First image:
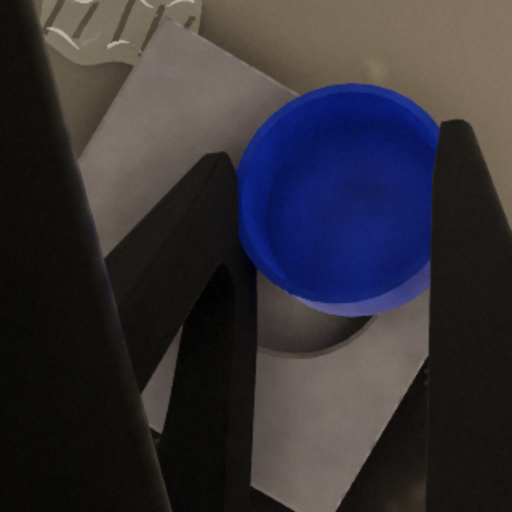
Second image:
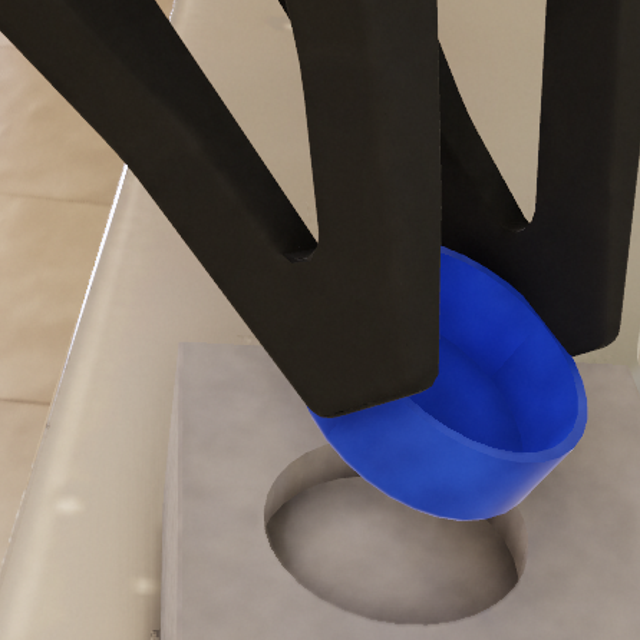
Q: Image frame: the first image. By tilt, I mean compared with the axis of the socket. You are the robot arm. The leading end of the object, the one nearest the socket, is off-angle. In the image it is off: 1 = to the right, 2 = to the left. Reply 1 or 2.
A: 1

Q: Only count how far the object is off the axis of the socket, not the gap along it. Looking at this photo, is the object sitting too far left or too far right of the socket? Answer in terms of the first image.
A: It's sitting too far right.

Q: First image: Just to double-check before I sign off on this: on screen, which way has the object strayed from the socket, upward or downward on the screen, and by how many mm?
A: Upward, 7.9 mm

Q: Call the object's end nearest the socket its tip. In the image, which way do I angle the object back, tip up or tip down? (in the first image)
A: Tip up

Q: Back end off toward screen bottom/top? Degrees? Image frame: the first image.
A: Toward screen top, 17°

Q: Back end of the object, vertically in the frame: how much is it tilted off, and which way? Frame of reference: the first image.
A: 17°, up
